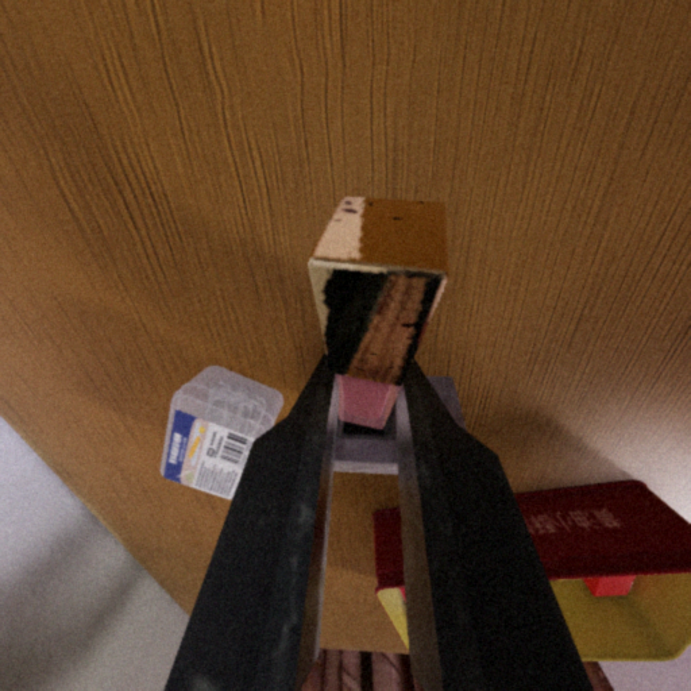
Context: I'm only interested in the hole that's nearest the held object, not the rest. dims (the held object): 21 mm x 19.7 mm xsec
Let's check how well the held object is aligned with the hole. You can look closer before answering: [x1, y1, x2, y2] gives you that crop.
[270, 270, 490, 490]
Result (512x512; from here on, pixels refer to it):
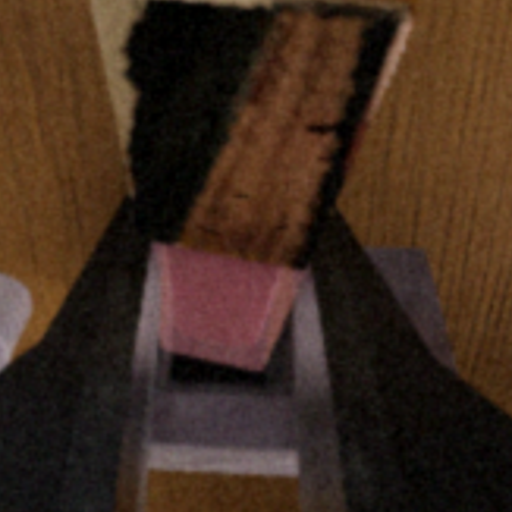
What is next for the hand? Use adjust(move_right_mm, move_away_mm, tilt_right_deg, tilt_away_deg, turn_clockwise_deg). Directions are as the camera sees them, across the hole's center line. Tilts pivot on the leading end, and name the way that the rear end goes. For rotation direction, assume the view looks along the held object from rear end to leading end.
adjust(0.4, 0.0, 0, 1, -10)
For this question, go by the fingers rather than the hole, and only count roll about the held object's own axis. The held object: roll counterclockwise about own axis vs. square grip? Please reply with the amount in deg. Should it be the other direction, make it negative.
-10
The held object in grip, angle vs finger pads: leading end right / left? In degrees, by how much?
0°
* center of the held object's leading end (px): [220, 309]
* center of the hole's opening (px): [221, 320]
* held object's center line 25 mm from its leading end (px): [226, 254]
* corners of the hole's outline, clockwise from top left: [168, 264], [274, 267], [283, 386], [160, 381]
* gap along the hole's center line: 6.5 mm
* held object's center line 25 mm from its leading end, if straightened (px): [225, 251]
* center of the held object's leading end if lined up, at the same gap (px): [222, 309]
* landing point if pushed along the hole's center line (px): [219, 320]
